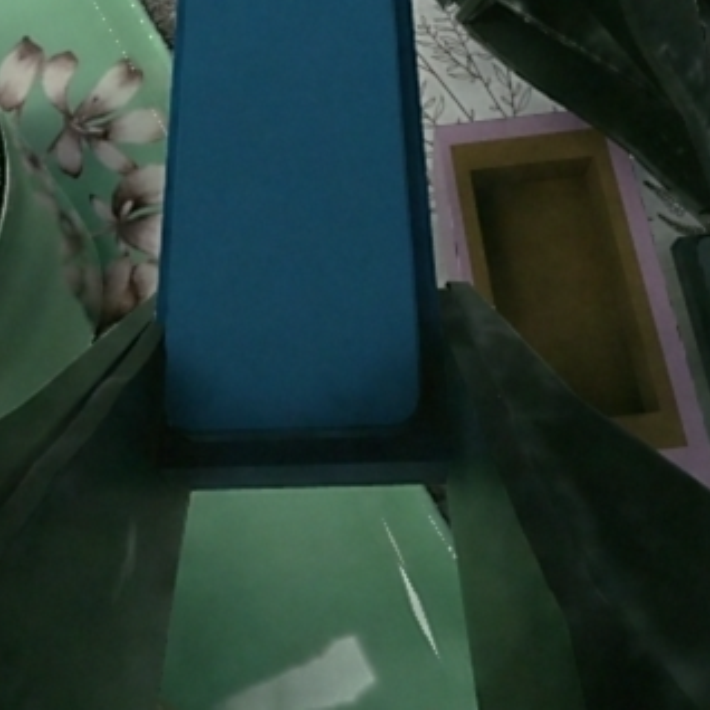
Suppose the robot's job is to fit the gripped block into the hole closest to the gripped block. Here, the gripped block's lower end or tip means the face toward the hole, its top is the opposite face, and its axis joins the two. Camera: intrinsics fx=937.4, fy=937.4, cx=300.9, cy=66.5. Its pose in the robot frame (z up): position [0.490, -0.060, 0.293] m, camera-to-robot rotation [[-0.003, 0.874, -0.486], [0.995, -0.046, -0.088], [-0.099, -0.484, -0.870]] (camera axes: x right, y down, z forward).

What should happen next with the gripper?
Twist the gripped block 4° counterclockwise, as seen from its top. Move the gripped block 52.5 mm right and 25.0 mm up in the image. Then push it straight in.
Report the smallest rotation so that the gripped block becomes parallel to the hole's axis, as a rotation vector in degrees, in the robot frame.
[-1, 1, 0]
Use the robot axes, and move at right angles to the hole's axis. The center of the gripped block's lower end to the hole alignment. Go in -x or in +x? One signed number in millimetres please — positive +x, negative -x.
-25.2
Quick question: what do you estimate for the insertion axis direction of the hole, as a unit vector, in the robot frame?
[0.00, 0.00, -1.00]
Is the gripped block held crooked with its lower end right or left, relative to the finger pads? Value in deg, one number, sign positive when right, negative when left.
2
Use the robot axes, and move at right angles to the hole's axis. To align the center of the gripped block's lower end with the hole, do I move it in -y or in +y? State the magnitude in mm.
+y, 52.4 mm
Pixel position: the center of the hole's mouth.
(558, 282)
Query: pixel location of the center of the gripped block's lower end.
(309, 235)
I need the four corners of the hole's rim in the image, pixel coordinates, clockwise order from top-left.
(469, 170), (594, 155), (660, 411), (516, 426)
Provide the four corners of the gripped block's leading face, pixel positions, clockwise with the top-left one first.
(205, 45), (410, 31), (447, 484), (183, 491)
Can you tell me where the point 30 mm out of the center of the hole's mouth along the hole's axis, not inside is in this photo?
(576, 244)
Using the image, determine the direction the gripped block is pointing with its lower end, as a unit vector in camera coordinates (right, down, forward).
[0.11, 0.51, 0.86]
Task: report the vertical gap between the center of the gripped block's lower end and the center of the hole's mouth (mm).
114.9 mm
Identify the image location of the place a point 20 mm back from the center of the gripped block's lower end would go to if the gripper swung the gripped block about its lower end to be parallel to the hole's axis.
(294, 179)
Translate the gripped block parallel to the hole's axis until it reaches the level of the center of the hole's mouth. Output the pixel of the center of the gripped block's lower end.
(352, 389)
